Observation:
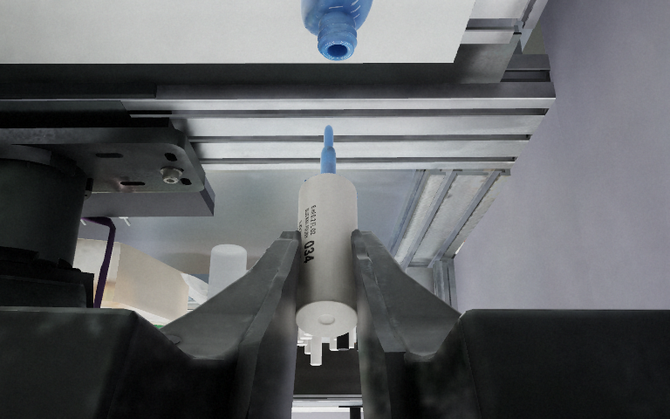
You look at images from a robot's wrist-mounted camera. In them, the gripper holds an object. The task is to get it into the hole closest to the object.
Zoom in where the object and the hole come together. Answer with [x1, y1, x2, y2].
[230, 0, 460, 230]
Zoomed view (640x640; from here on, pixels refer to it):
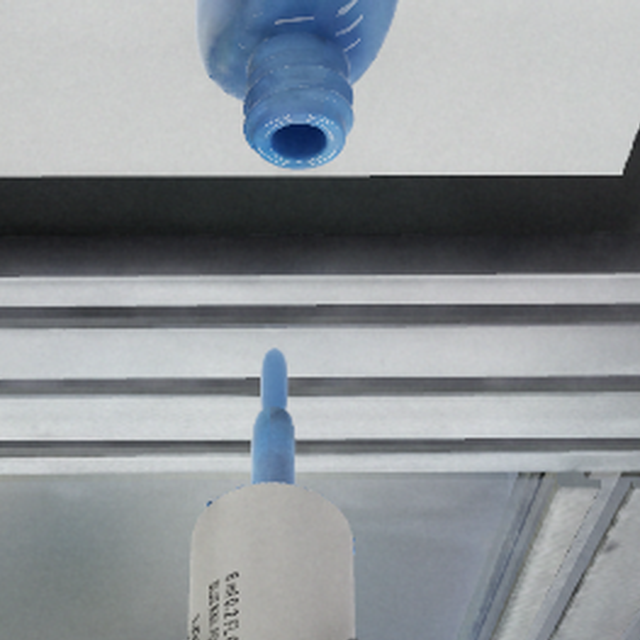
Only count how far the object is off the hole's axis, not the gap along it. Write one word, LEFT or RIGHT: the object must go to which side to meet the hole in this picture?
RIGHT
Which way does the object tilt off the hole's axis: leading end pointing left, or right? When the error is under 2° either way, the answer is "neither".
neither
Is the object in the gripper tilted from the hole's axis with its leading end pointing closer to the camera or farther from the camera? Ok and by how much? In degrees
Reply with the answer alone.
25° farther
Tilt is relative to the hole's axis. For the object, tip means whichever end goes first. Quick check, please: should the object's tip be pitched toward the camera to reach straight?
Yes
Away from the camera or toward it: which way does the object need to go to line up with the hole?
toward
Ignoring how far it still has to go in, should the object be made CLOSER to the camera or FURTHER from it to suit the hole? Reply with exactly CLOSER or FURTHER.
CLOSER
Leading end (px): [274, 352]
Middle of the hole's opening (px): [298, 142]
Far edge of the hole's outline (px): [298, 159]
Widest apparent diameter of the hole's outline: 54 px
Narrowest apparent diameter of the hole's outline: 34 px
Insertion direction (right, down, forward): [0.00, -0.93, 0.37]
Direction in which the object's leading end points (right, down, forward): [0.00, -0.68, 0.73]
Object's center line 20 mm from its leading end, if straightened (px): [274, 505]
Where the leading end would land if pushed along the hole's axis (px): [274, 221]
